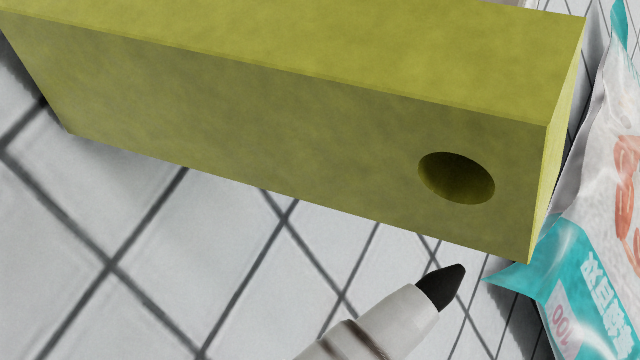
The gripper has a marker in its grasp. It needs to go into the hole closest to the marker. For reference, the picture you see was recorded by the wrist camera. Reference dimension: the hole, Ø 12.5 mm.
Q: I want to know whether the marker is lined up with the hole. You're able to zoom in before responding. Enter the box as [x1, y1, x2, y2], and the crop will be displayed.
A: [320, 40, 640, 360]
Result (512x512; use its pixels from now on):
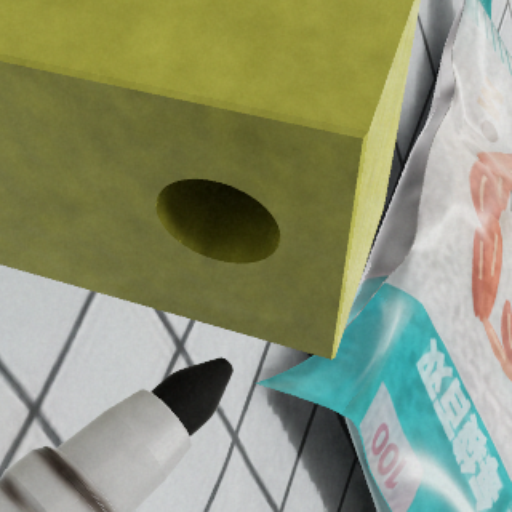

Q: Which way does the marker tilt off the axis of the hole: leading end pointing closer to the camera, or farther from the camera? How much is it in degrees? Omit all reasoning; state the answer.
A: 11° closer

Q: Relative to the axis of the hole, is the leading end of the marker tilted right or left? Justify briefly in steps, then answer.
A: Leading end at (228, 363)
10 mm back along its center line: (149, 431)
If it were straight, that would be at (193, 454)
The difference has a component of 48.8 px left
At about 11.3 px/mm, that's 48.8 / 11.3 = 4.3 mm
Its back end leans asin(4.3 / 10) = 25° that way, so its leading end points right
=> right

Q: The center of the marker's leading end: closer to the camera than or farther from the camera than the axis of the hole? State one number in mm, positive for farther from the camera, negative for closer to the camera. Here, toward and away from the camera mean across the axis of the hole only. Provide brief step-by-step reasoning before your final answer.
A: Leading end at (228, 363), hole at (216, 222)
Gap along the axis ≈ 12.0 mm
Pushed straight in, it lands at (266, 264)
Its miss has a component of 21.3 px farther from the camera
Scale that way ≈ 5.82 px/mm
Offset = 21.3 / 5.82 = 3.7 mm
=> 3.7

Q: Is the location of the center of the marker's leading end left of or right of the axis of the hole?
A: right

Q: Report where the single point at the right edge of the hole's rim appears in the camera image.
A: (278, 246)

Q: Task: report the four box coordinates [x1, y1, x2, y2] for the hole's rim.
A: [155, 179, 280, 263]

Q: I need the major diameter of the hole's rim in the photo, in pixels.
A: 130

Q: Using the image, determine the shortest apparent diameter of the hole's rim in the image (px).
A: 74

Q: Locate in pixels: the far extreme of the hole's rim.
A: (204, 256)

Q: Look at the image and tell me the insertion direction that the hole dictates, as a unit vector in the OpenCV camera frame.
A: [0.41, -0.76, 0.51]

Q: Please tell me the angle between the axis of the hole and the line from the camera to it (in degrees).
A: 55

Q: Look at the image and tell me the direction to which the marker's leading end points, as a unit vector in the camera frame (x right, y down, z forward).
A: [0.76, -0.60, 0.23]

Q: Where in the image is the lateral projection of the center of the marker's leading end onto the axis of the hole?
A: (175, 320)
